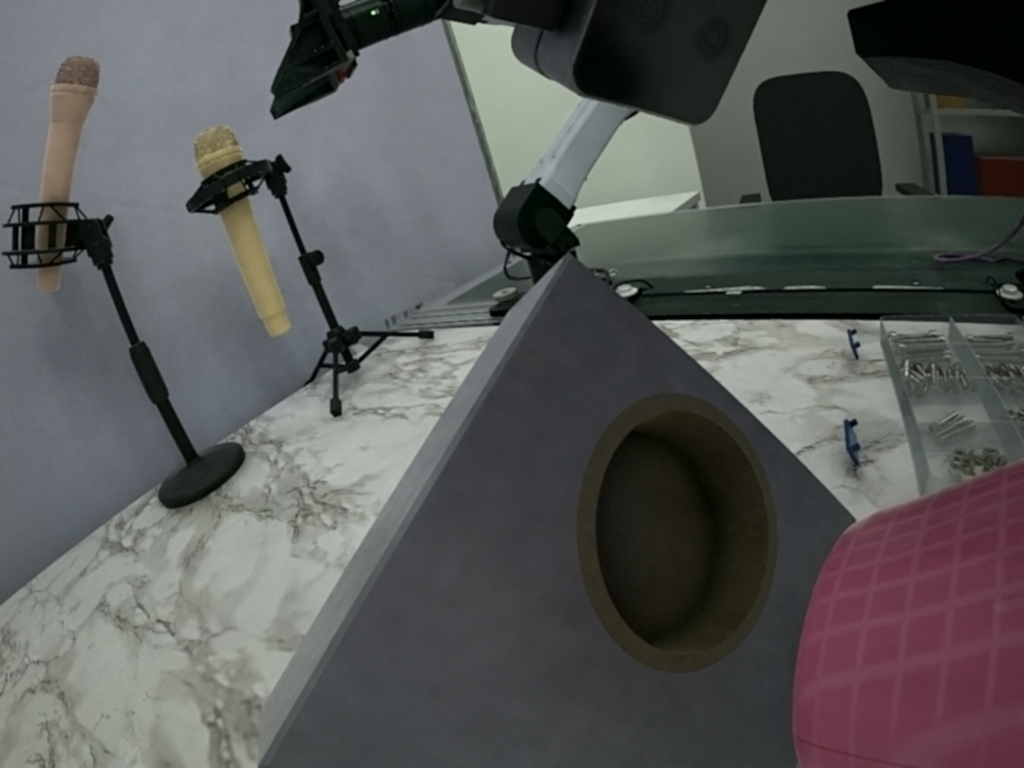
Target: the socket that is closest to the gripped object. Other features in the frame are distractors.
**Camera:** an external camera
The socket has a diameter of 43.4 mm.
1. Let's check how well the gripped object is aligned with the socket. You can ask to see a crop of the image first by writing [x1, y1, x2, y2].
[440, 188, 1020, 768]
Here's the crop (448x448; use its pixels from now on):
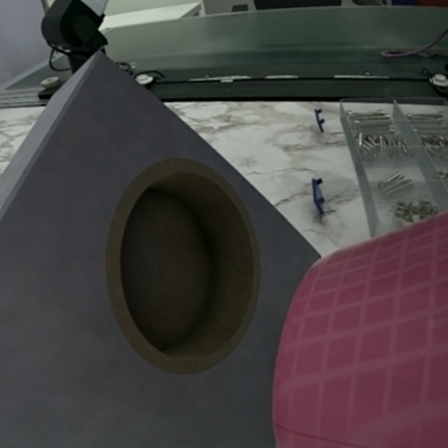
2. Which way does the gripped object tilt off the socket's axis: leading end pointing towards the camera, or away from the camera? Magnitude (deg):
towards, 1 degree
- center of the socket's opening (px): (198,264)
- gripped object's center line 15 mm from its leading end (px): (397,361)
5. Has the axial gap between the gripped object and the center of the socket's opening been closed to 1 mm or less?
no
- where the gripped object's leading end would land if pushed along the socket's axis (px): (209,356)
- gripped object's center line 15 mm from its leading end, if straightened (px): (397,360)
